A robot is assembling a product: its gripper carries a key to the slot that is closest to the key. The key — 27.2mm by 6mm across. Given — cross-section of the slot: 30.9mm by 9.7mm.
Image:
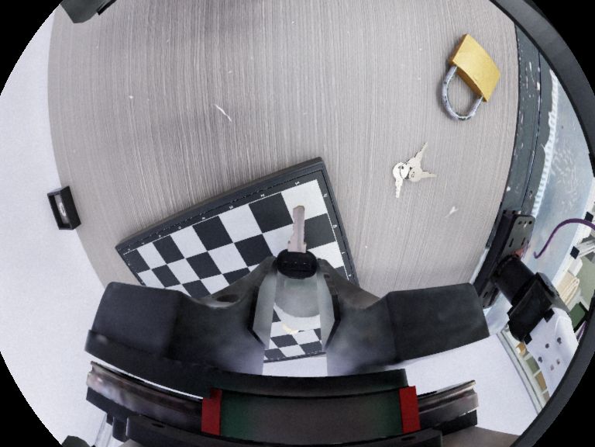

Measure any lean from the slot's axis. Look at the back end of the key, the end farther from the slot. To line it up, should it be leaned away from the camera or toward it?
Toward it
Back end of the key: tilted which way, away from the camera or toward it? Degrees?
Away from the camera, 7°
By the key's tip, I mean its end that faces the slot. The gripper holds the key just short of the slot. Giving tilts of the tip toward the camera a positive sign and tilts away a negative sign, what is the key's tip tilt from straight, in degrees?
+7°
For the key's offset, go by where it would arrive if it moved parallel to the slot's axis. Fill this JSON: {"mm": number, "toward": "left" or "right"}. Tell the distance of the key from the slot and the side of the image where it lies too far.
{"mm": 5.8, "toward": "left"}
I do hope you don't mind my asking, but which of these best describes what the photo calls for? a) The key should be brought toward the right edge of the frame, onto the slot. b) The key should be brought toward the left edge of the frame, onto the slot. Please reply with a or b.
a
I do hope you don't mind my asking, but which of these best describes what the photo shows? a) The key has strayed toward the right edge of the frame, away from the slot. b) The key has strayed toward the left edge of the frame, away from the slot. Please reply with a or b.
b
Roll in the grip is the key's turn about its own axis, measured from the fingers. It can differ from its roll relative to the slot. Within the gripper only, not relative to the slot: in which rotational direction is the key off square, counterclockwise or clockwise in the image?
Clockwise
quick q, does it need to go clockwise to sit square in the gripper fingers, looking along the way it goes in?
no
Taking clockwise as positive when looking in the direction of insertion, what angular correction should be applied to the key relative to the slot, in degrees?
-5°
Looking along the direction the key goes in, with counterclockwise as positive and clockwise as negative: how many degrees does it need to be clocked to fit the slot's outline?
5°
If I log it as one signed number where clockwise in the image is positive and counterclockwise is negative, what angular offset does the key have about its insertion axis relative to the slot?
5°
